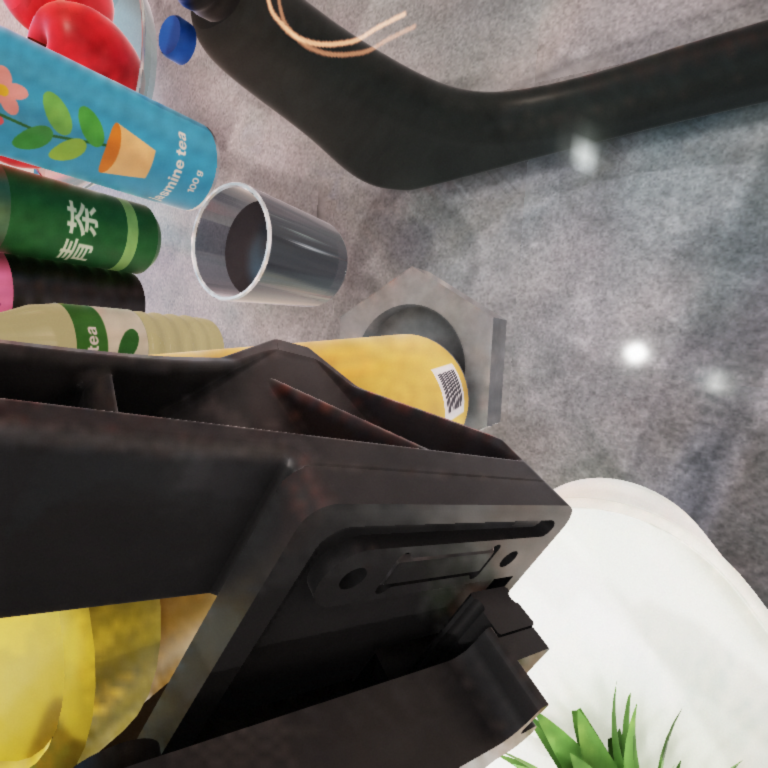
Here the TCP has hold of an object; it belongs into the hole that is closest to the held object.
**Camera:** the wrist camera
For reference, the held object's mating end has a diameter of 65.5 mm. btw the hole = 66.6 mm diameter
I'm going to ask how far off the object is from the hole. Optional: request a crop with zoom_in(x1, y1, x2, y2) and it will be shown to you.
zoom_in(240, 260, 550, 570)
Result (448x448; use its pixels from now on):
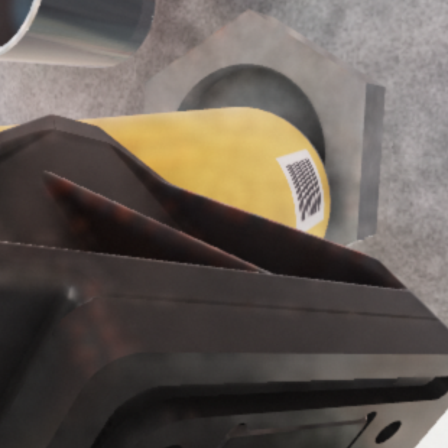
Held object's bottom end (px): [243, 197]
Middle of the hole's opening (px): [241, 154]
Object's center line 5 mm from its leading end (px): [237, 199]
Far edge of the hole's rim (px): [167, 161]
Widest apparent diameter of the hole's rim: 180 px
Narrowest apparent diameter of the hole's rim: 157 px
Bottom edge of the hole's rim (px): [248, 243]
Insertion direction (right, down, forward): [0.53, -0.04, 0.85]
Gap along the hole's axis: 5.6 mm
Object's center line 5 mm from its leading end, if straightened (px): [236, 198]
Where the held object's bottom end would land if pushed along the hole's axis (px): [250, 196]
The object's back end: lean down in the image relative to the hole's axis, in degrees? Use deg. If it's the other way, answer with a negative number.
5
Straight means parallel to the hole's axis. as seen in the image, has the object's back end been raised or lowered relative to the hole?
it's been lowered.
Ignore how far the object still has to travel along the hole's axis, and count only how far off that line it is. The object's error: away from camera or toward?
Toward the camera.
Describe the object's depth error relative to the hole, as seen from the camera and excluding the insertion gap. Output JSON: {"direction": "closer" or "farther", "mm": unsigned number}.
{"direction": "closer", "mm": 2.5}
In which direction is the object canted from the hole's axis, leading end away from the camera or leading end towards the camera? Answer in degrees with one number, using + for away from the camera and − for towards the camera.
7
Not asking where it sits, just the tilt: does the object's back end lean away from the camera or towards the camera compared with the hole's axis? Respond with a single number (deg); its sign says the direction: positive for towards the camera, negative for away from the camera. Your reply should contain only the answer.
7
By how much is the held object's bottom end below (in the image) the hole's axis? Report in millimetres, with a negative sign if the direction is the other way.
15.9
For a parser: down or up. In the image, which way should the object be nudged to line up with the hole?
up
